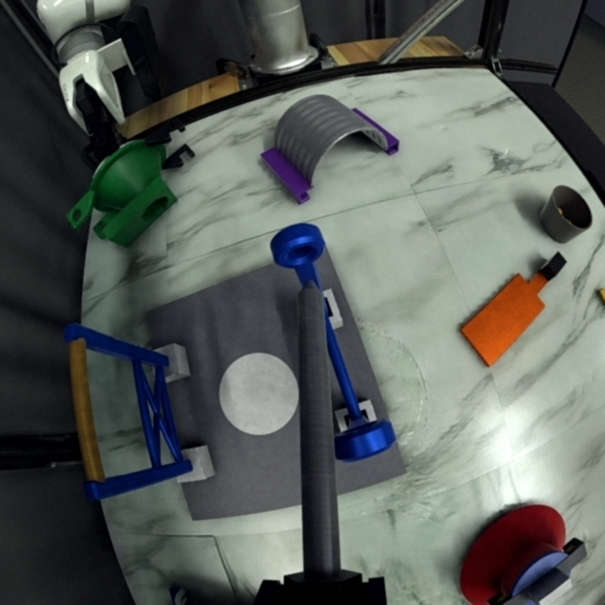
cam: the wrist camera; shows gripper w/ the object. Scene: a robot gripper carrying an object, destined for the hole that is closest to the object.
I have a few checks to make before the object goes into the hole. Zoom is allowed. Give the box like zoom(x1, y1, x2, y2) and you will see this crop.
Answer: zoom(230, 230, 360, 360)
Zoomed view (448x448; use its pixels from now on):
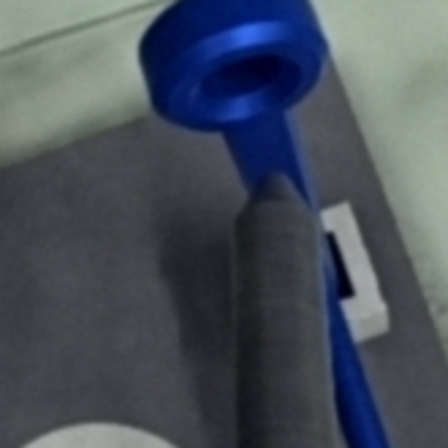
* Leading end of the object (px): (272, 180)
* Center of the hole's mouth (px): (245, 89)
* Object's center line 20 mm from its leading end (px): (278, 292)
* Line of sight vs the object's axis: 47°
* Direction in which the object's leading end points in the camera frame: [-0.02, -0.77, 0.64]
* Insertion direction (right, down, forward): [-0.29, -0.89, 0.35]
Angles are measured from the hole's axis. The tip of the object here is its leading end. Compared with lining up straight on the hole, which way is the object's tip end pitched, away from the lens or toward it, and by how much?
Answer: Away from the lens, 21°
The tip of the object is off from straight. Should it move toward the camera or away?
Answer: toward
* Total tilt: 24°
